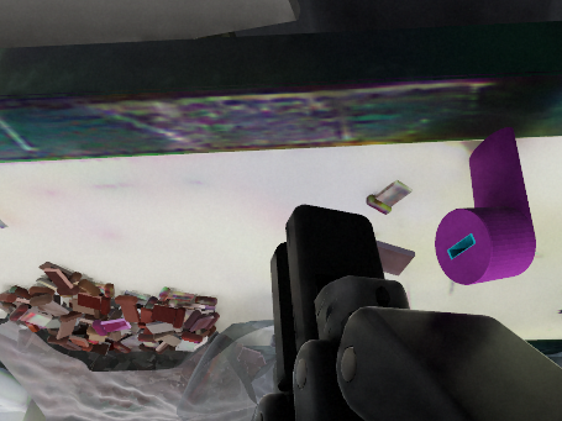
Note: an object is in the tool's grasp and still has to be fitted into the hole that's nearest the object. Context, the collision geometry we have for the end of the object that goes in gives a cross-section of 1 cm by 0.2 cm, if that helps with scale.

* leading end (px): (406, 264)
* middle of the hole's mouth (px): (461, 246)
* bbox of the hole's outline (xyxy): [448, 234, 474, 258]
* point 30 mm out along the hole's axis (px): (388, 254)
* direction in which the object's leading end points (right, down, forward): [0.89, 0.28, 0.37]
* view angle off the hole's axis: 43°
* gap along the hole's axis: 24.5 mm
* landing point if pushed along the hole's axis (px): (464, 256)
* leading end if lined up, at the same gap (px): (403, 253)
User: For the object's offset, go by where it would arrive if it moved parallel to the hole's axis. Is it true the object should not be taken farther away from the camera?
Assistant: No
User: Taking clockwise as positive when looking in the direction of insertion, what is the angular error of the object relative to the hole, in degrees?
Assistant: -10°
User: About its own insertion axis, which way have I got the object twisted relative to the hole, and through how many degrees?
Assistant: Counterclockwise, through 10 degrees.
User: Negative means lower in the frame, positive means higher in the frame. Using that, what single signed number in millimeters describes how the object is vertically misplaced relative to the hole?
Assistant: -3.4 mm
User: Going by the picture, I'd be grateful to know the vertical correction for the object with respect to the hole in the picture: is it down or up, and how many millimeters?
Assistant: Up, 3.4 mm
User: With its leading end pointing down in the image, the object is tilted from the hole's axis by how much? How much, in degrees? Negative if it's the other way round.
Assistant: +21
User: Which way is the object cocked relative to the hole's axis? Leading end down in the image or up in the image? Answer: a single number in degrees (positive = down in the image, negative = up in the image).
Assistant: +21
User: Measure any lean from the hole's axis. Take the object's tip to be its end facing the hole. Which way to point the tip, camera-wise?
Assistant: Away from the camera.
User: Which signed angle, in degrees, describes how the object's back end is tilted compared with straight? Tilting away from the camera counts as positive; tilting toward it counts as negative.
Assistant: +14°
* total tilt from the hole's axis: 25°
